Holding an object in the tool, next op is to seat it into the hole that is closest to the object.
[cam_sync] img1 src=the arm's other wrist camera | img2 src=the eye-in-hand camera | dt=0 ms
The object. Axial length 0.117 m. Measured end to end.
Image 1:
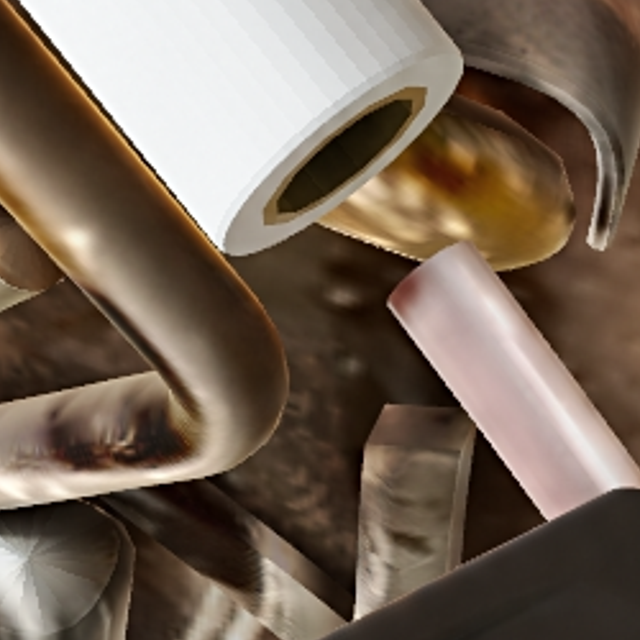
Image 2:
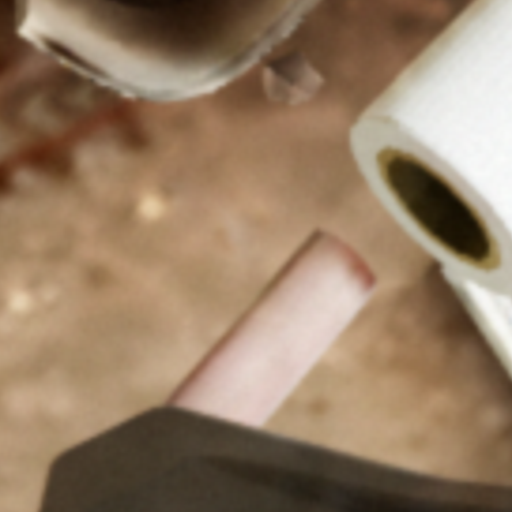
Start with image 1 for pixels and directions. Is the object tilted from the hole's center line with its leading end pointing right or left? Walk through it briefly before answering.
Leading end at [429, 273]
10 mm back along its center line: [507, 379]
If it were straight, that would be at [512, 376]
The difference has a component of 5.6 px left
At about 13.36 px/mm, that's 5.6 / 13.36 = 0.4 mm
Its tail end leans asin(0.4 / 10) = 2° that way, so its leading end points right
=> Right
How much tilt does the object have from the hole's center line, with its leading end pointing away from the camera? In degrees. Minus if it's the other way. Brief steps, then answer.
Leading end at [429, 273]
10 mm back along its center line: [507, 379]
If it were straight, that would be at [512, 376]
The difference has a component of 0.7 px toward the camera
At about 1.26 px/mm, that's 0.7 / 1.26 = 0.6 mm
Its tail end leans asin(0.6 / 10) = 3° that way, so its leading end points away from the camera
=> 3
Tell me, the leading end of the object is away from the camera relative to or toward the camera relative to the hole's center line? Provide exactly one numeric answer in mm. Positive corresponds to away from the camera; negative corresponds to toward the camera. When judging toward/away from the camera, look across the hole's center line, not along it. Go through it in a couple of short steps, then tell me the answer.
Image 1: leading end at [429, 273], hole at [344, 157]
Image 2: leading end at [344, 259], hole at [437, 209]
Let g be the gap along the axis, d the offset away from image 1's camera, and s the offset to the right in image 1
s ≈ -0.5 mm
In image 1 it looks 10.5 mm out along the axis: 0.97 g + 0.23 d = 10.5
In image 2 it looks -3.1 mm across the axis (right is positive): -1.0 d + 0.09 s = -3.1
Solving: g = 10.1 mm, d = 3.1 mm
=> 3.1
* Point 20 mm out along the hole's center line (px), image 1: [514, 367]
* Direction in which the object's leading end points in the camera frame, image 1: [-0.59, -0.80, 0.08]
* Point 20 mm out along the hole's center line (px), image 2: [295, 360]
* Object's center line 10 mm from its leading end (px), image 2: [275, 339]
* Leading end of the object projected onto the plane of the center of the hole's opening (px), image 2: [414, 185]
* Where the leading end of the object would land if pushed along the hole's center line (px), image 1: [345, 169]
